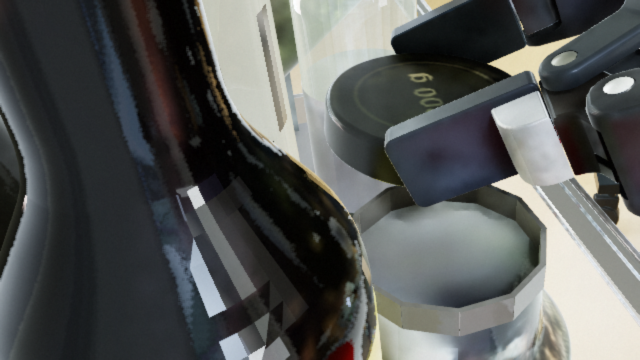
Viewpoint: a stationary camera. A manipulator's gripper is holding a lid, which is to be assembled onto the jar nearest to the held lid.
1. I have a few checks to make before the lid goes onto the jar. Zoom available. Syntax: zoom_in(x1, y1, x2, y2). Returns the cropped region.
zoom_in(240, 0, 600, 360)
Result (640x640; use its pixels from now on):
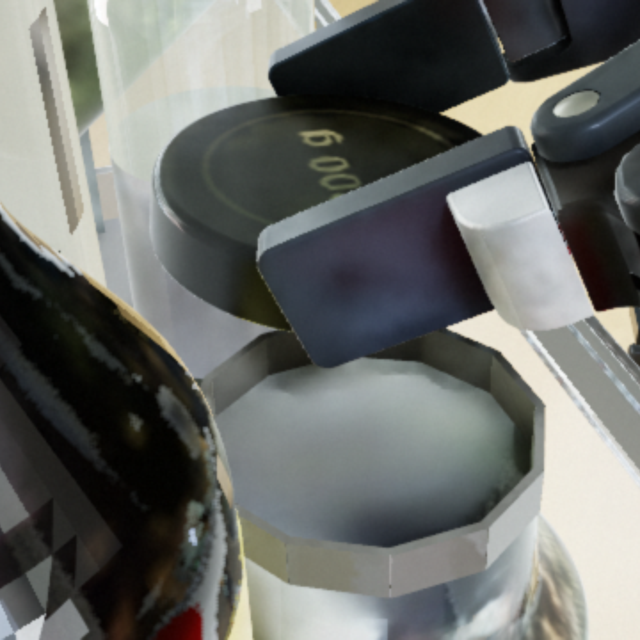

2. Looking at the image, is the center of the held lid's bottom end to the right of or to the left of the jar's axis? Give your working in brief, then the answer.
Leading end at (330, 233), jar at (361, 418)
Gap along the axis ≈ 11.8 mm
Pushed straight on, it lands at (332, 292)
Its miss has a component of 25.6 px left
Scale that way ≈ 6.44 px/mm
Offset = 25.6 / 6.44 = 4.0 mm
Answer: left

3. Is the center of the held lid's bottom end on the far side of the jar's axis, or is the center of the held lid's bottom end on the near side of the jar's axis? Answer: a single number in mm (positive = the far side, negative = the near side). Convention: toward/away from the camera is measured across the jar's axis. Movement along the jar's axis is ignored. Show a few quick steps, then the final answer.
Leading end at (330, 233), jar at (361, 418)
Gap along the axis ≈ 11.8 mm
Pushed straight on, it lands at (332, 292)
Its miss has a component of 126.5 px to the far side
Scale that way ≈ 3.91 px/mm
Offset = 126.5 / 3.91 = 32.4 mm
Answer: 32.4

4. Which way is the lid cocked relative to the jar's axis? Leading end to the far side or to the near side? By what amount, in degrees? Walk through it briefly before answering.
If it were straight, the lid would be seen about 58° from end-on
It's seen about 59° from end-on
Its tail end leans 59 - 58 = 1° to the far side, so its leading end points to the near side
Answer: near side, 1 deg

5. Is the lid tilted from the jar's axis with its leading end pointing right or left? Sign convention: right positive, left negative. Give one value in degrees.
-6

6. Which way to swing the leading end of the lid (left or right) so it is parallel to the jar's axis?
right
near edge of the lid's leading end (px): (332, 339)
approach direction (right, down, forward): [0.12, 0.80, 0.58]
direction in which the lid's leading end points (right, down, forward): [0.01, 0.82, 0.58]
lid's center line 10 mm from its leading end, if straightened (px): (328, 179)
